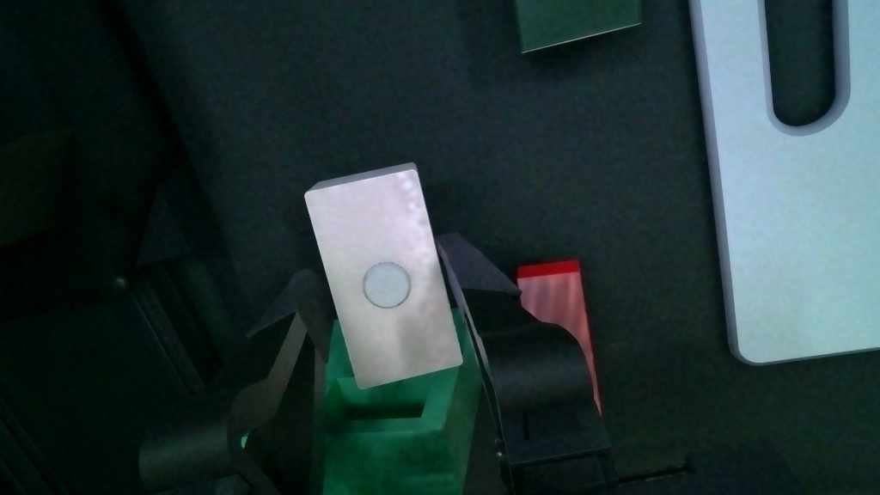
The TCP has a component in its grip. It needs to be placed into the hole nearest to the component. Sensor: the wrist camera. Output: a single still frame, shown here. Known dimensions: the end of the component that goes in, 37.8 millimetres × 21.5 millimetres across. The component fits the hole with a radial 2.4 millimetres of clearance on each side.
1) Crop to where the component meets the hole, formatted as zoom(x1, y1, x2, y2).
zoom(230, 120, 570, 460)
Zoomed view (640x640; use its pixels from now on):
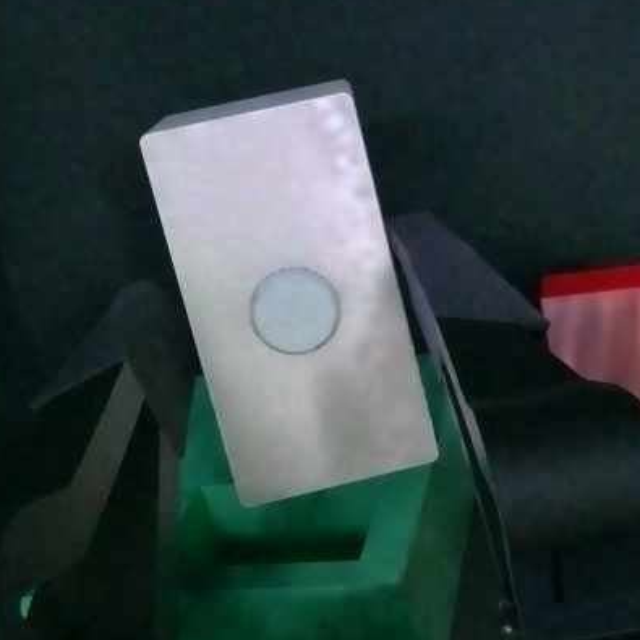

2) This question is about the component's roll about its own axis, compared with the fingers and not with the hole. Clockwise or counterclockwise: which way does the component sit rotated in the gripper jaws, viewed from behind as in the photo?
Counterclockwise

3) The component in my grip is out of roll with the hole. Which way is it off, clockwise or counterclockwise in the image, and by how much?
Counterclockwise, by 16°.

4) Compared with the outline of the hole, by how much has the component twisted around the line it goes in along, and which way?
Anticlockwise, 16°.

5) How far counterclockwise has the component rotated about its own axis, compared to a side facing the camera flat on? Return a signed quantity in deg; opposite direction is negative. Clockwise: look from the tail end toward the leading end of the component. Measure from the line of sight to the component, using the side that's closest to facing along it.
-6

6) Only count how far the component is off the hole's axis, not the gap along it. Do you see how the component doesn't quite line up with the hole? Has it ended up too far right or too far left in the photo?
It's ended up too far right.

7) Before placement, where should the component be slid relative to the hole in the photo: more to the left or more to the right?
It should be slid more to the left.

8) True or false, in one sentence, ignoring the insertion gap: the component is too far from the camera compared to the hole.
False, it is not too far from the camera.

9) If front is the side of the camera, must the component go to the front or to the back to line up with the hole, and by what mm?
To the back, 4.8 mm.

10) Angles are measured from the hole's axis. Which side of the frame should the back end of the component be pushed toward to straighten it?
Left

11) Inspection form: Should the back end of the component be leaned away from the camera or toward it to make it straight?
The back end should be leaned 4° toward the camera.

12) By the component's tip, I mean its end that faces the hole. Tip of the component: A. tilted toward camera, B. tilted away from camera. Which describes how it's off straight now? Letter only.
A
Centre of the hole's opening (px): (273, 519)
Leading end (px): (339, 460)
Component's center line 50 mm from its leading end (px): (280, 217)
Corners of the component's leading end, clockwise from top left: (251, 453), (426, 416), (437, 467), (241, 509)
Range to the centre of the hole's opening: 20.1 cm
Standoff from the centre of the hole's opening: 11.4 mm
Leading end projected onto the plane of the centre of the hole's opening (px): (352, 508)
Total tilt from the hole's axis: 4°
